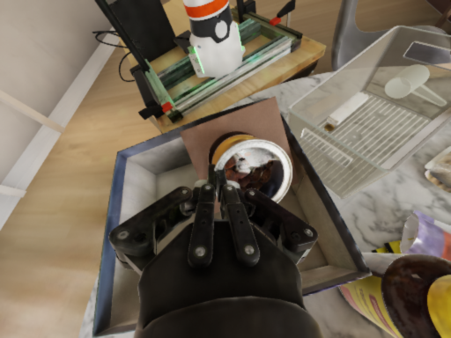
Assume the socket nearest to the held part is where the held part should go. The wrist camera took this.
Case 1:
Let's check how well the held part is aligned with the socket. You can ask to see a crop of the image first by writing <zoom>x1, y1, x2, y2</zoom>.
<zoom>160, 110, 290, 240</zoom>
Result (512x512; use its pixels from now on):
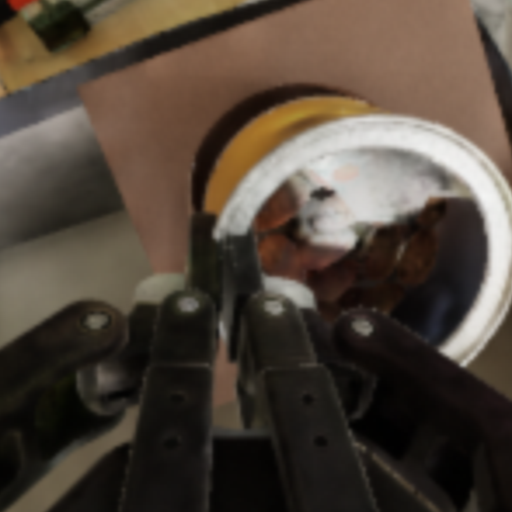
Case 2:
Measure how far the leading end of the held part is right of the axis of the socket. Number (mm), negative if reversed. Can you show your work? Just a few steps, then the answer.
Leading end at [320, 213], socket at [304, 200]
Gap along the axis ≈ 6.5 mm
Pushed straight in, it lands at [318, 210]
Its miss has a component of 13.7 px right
Scale that way ≈ 2.7 px/mm
Offset = 13.7 / 2.7 = 5.1 mm
Final answer: 5.1
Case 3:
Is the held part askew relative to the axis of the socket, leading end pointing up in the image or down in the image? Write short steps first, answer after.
Leading end at [320, 213]
50 mm back along its center line: [362, 262]
If it were straight, that would be at [348, 245]
The difference has a component of 18.2 px down in the image
At about 3.4 px/mm, that's 18.2 / 3.4 = 5.4 mm
Its rear end leans asin(5.4 / 50) = 6° that way, so its leading end points up in the image
Final answer: Up
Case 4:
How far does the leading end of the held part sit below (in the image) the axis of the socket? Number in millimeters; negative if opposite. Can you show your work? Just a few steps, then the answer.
Leading end at [320, 213], socket at [304, 200]
Gap along the axis ≈ 6.5 mm
Pushed straight in, it lands at [318, 210]
Its miss has a component of 10.2 px down in the image
Scale that way ≈ 2.66 px/mm
Offset = 10.2 / 2.66 = 3.8 mm
Final answer: 3.8
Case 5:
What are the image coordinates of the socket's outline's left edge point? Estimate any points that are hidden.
[187, 201]
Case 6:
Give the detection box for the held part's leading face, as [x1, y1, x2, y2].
[202, 95, 432, 319]
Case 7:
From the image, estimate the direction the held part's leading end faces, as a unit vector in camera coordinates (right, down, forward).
[-0.14, -0.31, 0.94]
